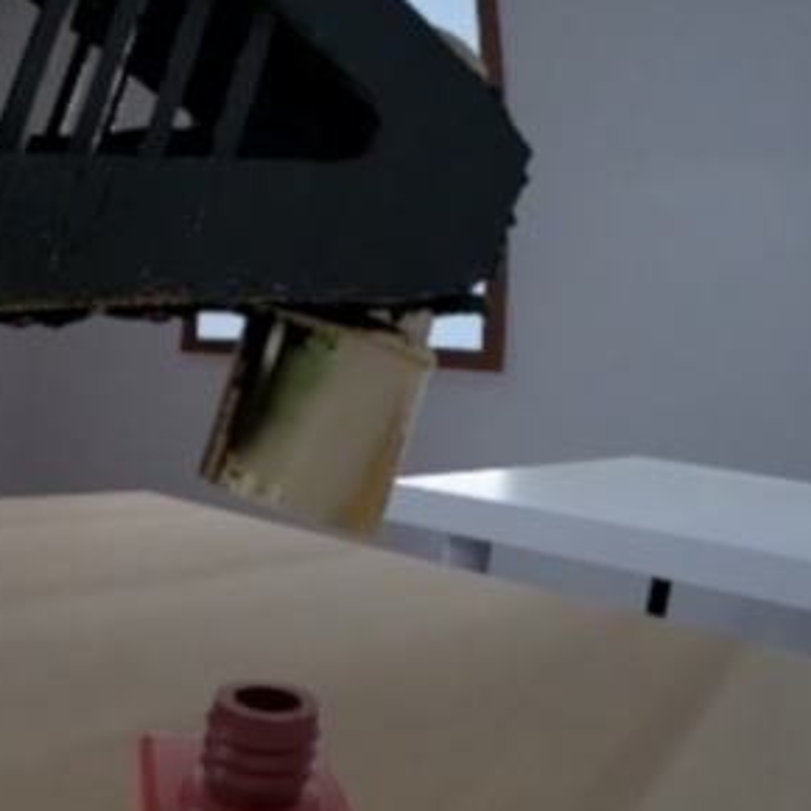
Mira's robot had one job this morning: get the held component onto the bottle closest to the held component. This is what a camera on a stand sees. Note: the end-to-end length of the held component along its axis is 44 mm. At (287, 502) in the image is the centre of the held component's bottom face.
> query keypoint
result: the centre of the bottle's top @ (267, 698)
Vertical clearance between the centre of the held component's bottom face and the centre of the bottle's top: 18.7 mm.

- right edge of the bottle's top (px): (321, 705)
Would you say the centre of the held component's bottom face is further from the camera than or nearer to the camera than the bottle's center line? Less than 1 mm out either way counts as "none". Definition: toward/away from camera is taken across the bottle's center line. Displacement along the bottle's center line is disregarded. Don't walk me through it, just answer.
none
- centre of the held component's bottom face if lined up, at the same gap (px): (291, 502)
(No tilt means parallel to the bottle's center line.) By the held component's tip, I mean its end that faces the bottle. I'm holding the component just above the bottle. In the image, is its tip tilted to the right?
No
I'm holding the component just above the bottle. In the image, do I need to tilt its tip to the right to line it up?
Yes
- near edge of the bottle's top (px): (264, 720)
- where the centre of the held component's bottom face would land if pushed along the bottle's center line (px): (263, 698)
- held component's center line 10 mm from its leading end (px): (322, 394)
